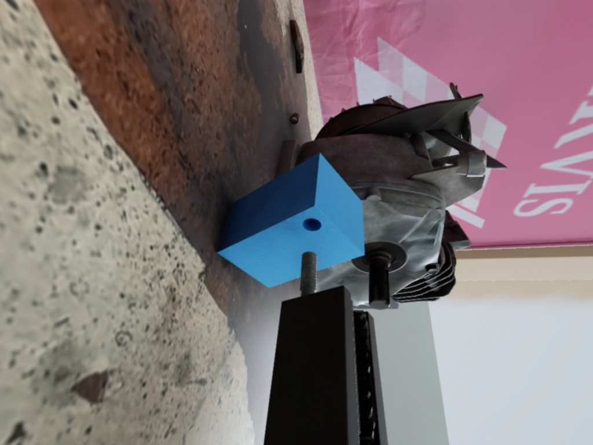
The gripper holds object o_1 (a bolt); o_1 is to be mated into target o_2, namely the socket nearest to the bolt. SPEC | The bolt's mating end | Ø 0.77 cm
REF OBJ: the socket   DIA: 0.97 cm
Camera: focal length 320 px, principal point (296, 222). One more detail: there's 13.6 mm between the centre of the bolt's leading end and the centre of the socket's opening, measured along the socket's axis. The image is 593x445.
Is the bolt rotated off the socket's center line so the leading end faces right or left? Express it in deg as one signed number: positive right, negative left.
-2

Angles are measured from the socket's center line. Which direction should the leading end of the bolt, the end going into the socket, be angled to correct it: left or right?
right

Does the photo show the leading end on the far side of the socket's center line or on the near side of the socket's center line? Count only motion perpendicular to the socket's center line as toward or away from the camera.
far side

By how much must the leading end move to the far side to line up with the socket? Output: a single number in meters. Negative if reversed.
-0.0086

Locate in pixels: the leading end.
(309, 256)

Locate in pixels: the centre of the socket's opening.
(311, 224)

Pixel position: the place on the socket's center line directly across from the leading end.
(309, 245)

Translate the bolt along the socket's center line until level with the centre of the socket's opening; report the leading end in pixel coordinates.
(311, 235)
